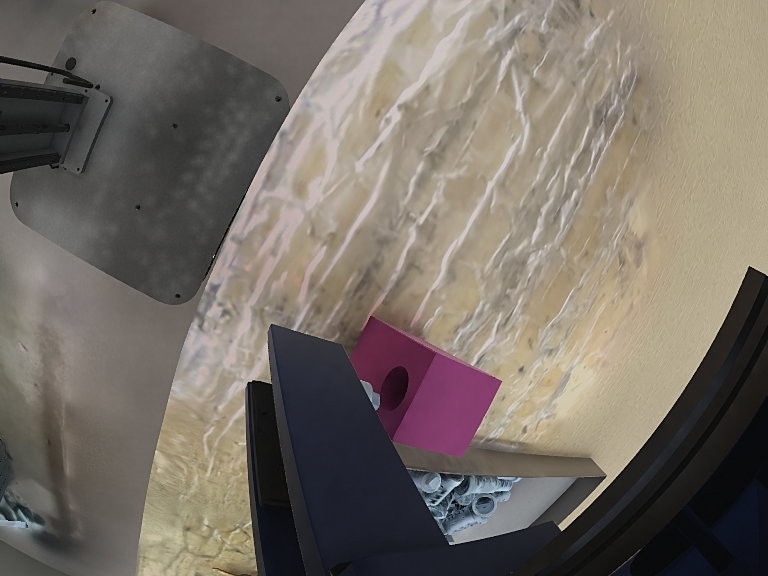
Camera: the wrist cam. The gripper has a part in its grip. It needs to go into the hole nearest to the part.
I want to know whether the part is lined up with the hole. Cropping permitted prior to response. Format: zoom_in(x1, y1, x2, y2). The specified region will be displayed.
zoom_in(320, 350, 460, 490)
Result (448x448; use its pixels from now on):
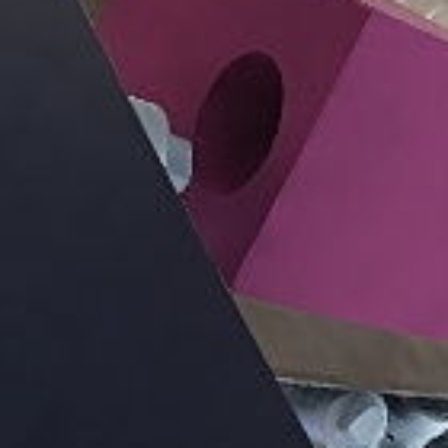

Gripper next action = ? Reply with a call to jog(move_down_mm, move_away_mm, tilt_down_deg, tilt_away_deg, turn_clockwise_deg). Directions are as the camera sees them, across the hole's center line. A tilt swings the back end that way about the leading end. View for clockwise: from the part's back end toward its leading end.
jog(-7.8, -1.6, -2, -8, 0)

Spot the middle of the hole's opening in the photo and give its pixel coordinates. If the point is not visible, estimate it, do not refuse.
[235, 123]

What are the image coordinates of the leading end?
[177, 176]

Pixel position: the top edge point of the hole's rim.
[260, 51]

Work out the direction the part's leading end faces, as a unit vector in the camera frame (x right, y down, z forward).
[0.88, 0.38, 0.28]

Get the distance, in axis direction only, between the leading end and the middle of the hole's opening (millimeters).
4.0 mm

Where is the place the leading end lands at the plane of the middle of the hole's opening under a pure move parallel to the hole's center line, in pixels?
[206, 185]
